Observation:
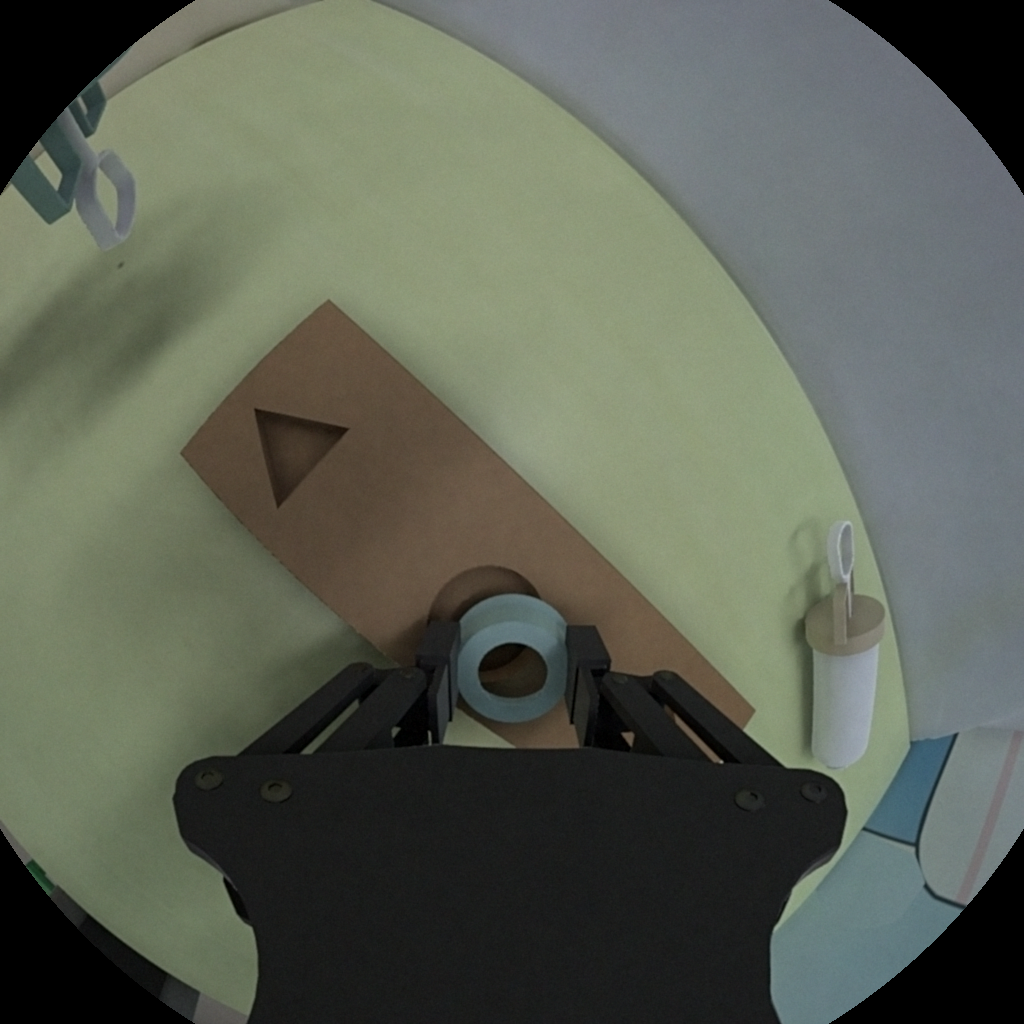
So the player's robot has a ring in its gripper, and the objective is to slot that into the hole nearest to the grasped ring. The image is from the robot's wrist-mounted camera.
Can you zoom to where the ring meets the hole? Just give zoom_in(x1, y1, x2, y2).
zoom_in(320, 460, 630, 770)
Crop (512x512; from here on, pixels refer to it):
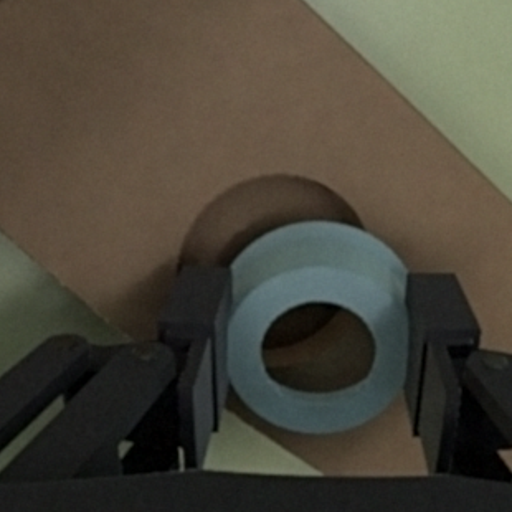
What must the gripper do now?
Tilt the ring's tail end 15° right and 4° up in the image, pivoting on its leading end. Shift the ring 5.7 mm left and 7.1 mm up in the image. Then guide it straight in.
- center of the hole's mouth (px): (278, 273)
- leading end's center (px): (317, 318)
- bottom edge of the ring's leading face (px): (317, 405)
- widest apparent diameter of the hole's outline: 199 px
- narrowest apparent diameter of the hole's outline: 189 px
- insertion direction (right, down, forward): [-0.26, 0.03, 0.96]
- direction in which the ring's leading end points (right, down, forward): [-0.01, -0.04, 1.00]
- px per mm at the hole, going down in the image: 5.3
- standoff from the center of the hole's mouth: 6.4 mm
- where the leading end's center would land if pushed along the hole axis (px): (308, 308)
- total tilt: 16°
